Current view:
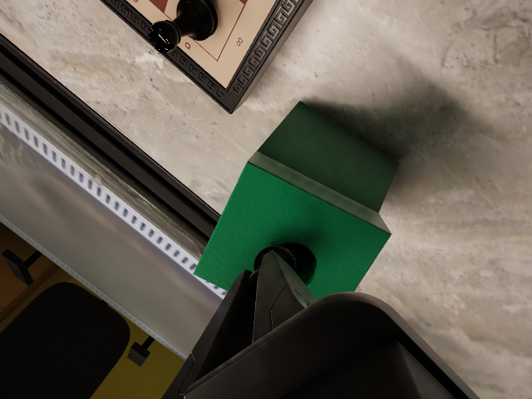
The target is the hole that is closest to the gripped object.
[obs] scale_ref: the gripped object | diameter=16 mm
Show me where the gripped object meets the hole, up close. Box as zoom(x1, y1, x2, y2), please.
zoom(180, 200, 320, 340)
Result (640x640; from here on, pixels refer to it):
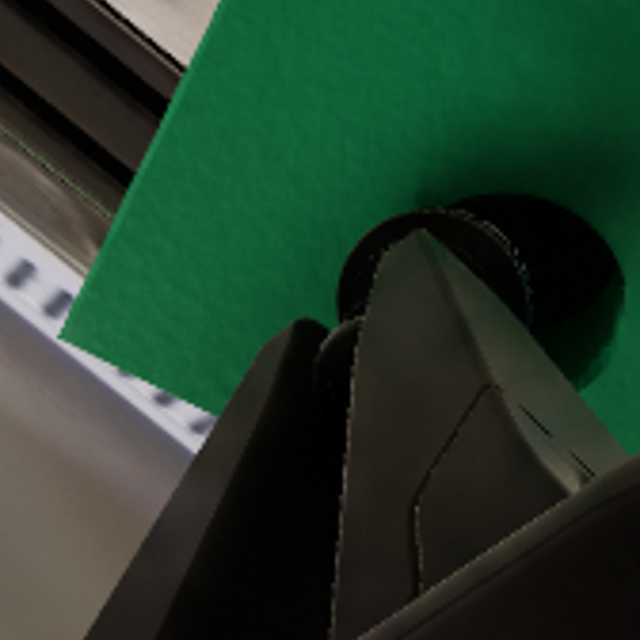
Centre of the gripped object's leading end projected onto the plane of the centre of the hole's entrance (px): x=447, y=283
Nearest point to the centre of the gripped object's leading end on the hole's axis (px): x=506, y=314
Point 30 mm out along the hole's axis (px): x=488, y=506
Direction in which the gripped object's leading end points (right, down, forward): [0.28, -0.11, 0.95]
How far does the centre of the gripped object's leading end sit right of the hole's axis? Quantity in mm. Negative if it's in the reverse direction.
-5.2
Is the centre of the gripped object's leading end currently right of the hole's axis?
No
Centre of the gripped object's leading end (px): x=445, y=293
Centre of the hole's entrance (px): x=506, y=303
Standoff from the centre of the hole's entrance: 1.9 mm
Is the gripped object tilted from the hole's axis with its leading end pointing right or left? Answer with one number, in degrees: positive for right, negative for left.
11
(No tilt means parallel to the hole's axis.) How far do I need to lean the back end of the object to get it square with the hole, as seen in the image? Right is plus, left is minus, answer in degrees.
11°
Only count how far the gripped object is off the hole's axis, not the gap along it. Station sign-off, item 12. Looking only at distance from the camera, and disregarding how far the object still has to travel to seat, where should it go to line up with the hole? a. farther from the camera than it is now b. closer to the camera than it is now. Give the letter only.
a
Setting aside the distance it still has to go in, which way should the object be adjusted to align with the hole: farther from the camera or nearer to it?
Farther
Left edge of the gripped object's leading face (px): x=358, y=275
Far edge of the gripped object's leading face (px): x=432, y=379
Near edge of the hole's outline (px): x=522, y=193
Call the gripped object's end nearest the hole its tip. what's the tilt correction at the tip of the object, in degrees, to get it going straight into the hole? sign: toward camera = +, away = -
+8°
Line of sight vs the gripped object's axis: 22°
